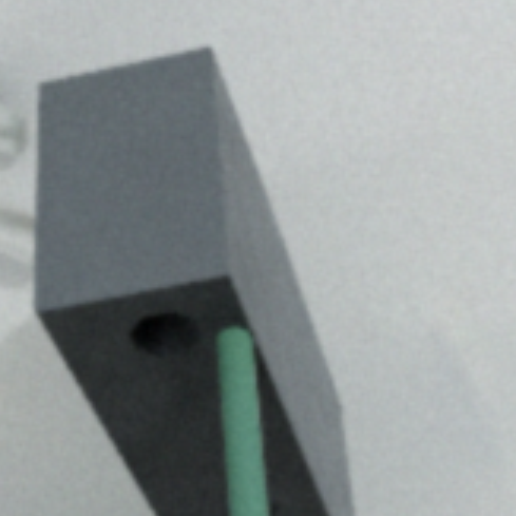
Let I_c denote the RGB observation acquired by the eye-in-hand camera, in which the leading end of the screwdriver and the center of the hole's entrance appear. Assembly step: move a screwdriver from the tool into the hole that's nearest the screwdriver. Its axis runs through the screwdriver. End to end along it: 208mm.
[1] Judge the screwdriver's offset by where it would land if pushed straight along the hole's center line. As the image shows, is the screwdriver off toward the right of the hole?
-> Yes
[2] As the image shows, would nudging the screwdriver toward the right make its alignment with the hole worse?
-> Yes
